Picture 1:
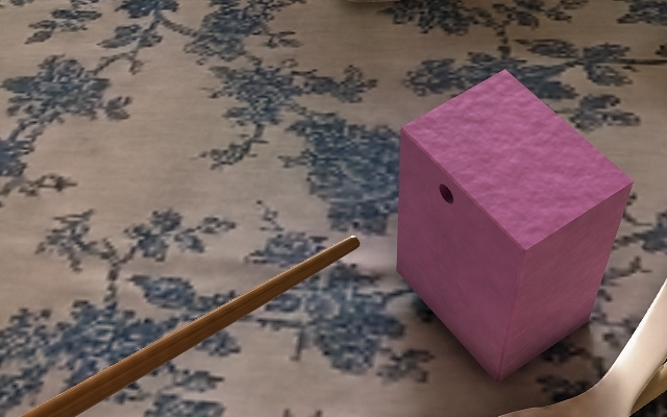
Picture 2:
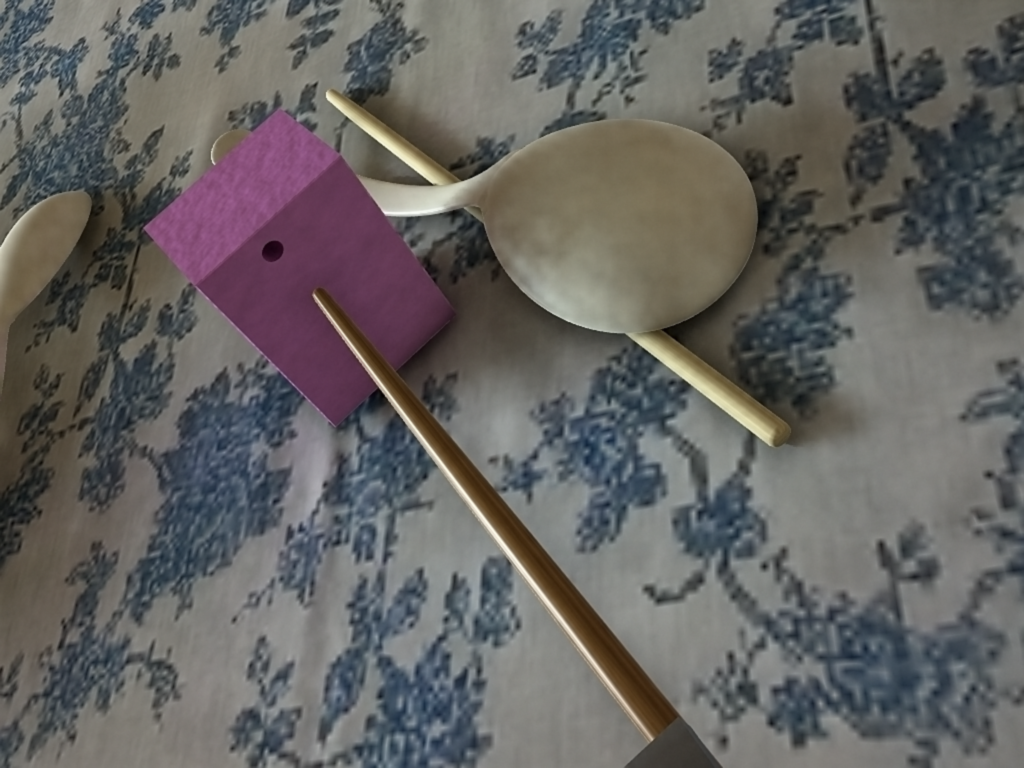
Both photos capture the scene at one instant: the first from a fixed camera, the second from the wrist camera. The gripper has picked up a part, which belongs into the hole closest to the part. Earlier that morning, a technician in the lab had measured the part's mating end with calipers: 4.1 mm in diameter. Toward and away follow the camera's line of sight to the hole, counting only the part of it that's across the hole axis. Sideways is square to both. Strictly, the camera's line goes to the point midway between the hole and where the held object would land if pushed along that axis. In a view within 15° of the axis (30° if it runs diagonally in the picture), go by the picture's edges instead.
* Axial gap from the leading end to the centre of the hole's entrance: 25 mm
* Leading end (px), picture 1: (357,240)
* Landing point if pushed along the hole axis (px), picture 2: (266,242)
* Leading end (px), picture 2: (317,291)
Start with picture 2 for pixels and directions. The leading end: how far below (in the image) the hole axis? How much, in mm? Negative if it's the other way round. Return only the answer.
0
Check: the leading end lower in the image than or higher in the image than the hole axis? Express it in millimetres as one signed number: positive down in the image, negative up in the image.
0
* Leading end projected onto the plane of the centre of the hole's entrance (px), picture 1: (447,186)
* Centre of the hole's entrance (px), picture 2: (272,251)
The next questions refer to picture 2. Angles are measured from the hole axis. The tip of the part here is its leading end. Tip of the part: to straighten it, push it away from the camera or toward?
Away
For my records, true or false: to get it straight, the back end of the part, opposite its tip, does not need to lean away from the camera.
True
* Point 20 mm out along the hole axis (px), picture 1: (374,236)
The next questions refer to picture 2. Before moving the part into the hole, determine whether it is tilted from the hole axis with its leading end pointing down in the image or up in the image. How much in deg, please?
Up, 5 deg
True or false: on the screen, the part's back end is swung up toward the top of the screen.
False
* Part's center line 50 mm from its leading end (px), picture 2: (442,448)
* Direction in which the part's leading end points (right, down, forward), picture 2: [-0.54, -0.61, 0.58]
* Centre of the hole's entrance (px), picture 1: (446,194)
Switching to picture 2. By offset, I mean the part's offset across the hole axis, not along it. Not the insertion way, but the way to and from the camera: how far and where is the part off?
3 mm too close to the camera
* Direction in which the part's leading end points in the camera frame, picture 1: [0.86, -0.48, 0.19]
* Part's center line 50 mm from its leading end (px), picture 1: (150,358)
